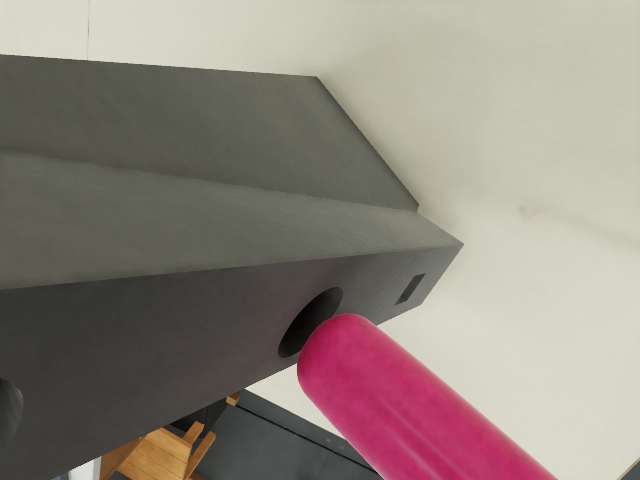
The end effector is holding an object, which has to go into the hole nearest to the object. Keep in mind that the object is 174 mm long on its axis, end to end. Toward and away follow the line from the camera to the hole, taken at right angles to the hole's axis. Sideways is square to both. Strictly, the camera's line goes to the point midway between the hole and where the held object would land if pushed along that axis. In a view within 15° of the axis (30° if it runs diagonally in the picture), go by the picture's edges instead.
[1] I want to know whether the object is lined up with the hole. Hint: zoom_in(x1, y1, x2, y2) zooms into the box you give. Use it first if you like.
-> zoom_in(210, 210, 480, 480)
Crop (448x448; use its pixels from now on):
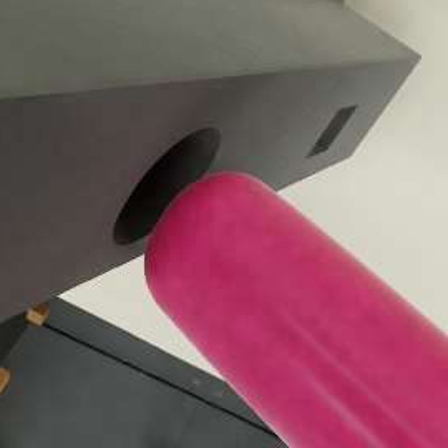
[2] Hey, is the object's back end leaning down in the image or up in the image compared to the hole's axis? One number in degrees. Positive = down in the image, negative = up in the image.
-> -1.1
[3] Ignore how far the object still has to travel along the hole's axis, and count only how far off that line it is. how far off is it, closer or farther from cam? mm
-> closer, 5.3 mm
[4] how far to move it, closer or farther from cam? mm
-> farther, 5.3 mm
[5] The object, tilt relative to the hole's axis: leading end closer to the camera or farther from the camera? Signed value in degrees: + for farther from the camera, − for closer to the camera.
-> -1.0
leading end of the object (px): (172,206)
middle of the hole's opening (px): (168,187)
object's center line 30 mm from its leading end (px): (349,372)
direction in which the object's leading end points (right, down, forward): [-0.71, -0.56, 0.42]
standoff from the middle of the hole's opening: 4.2 mm
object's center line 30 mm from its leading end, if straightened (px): (347,376)
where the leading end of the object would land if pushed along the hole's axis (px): (152,187)
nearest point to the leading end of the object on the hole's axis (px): (188,205)
